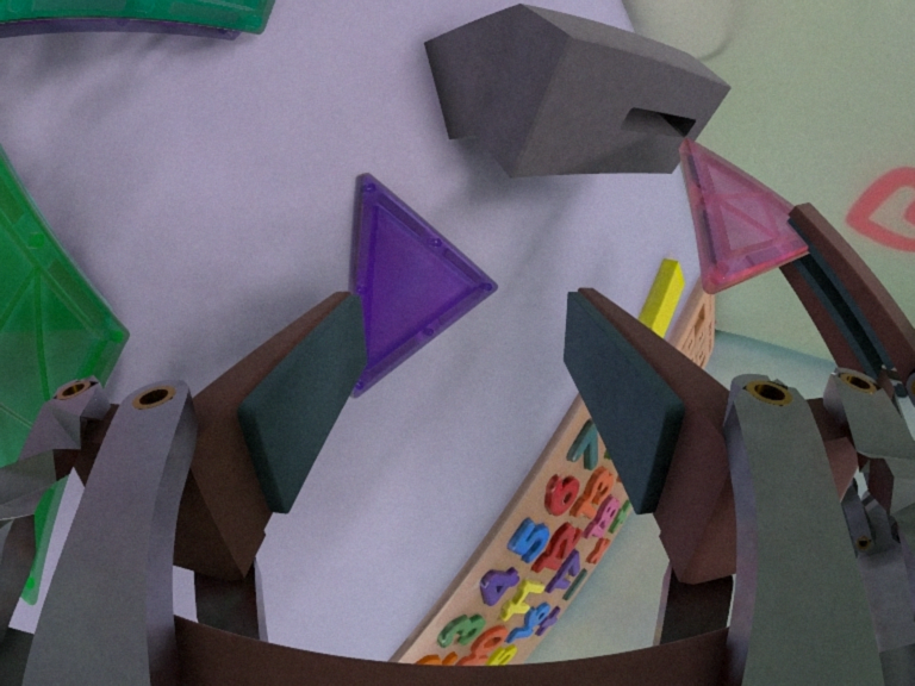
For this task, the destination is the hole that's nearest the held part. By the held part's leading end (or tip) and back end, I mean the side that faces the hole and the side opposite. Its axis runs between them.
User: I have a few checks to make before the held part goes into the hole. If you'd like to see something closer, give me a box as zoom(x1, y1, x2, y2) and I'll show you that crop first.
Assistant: zoom(530, 10, 820, 300)
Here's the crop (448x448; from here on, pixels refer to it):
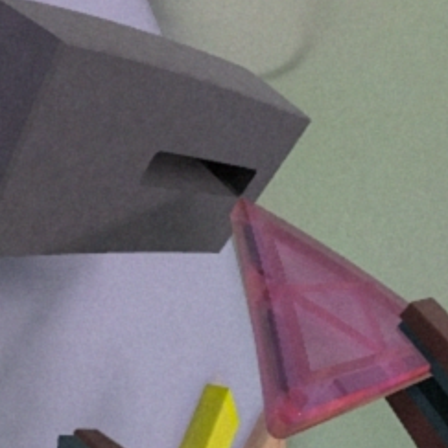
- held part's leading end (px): (236, 206)
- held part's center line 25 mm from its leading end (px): (314, 281)
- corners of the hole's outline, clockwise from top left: (156, 150), (258, 170), (239, 198), (136, 185)
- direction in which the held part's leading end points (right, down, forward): [-0.42, -0.81, 0.42]
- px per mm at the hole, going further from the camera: 2.2
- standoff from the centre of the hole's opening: 10 mm
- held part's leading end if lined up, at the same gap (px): (232, 204)
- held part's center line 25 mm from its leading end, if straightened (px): (310, 287)
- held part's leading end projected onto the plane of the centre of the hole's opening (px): (207, 178)
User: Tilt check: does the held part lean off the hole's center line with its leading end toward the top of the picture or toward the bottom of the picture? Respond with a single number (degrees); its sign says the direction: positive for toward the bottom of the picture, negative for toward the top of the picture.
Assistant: 3
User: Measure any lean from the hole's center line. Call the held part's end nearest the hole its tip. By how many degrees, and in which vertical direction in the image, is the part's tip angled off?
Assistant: 3° down
